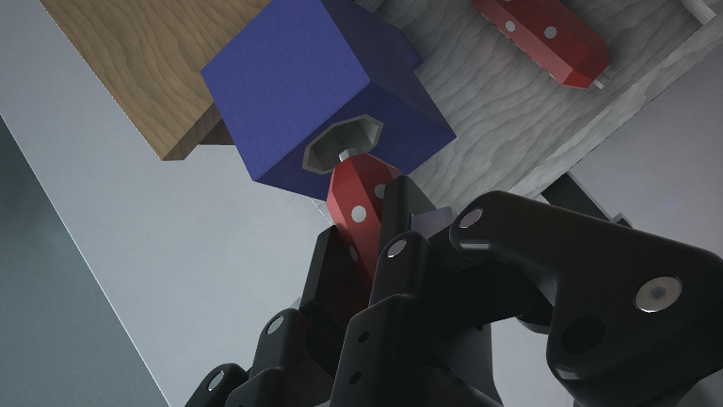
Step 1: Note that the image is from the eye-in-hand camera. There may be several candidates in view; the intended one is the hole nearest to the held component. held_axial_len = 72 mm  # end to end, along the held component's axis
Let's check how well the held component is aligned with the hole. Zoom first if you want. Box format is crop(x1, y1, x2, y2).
crop(240, 90, 430, 280)
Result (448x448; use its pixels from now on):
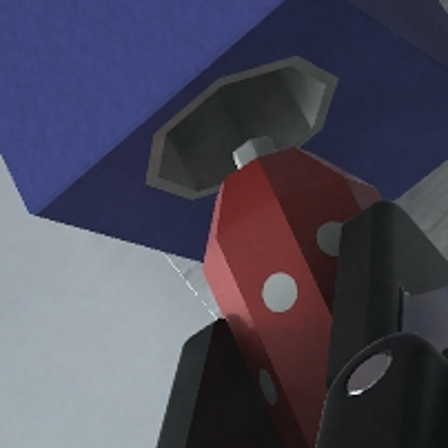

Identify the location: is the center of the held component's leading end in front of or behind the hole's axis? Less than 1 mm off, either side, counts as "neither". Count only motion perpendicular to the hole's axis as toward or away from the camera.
in front

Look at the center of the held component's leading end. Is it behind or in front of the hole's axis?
in front

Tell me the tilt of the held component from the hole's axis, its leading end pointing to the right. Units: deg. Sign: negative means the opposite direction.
+4.3

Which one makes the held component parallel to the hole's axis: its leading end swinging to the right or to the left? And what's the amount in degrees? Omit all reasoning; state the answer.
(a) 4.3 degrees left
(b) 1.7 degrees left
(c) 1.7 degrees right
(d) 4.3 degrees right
a

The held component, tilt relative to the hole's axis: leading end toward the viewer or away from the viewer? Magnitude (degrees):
toward, 5.4 degrees

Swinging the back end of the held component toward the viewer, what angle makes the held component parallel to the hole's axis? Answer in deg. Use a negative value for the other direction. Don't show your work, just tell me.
+5.4
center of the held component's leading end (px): x=251, y=147
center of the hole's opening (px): x=242, y=131
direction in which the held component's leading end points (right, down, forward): [-0.40, -0.86, 0.31]
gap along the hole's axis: 4.2 mm
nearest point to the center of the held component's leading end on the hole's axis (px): x=256, y=156
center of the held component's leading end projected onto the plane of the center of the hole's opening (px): x=236, y=121
